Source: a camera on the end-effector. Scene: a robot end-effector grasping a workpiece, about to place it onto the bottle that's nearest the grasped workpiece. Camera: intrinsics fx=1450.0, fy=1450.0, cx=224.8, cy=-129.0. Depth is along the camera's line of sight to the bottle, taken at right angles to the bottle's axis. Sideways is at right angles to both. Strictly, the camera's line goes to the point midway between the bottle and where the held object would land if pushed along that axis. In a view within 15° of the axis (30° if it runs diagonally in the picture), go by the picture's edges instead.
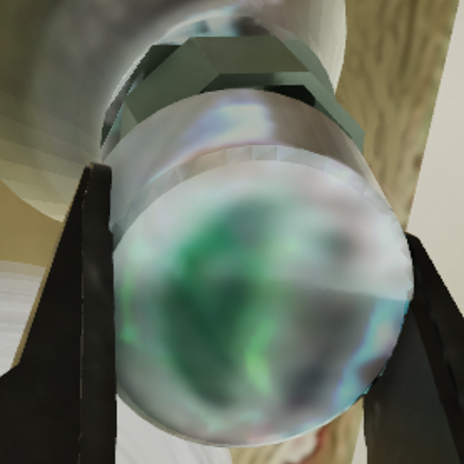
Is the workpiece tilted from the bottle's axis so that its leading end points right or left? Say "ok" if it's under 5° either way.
right

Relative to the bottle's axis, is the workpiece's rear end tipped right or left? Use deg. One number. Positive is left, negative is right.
7

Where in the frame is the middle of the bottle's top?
(255, 180)

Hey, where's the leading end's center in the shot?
(230, 229)

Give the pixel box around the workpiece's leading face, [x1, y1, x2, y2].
[79, 86, 376, 365]

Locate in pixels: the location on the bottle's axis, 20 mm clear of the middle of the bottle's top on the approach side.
(323, 276)

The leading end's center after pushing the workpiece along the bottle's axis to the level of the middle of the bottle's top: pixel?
(215, 204)
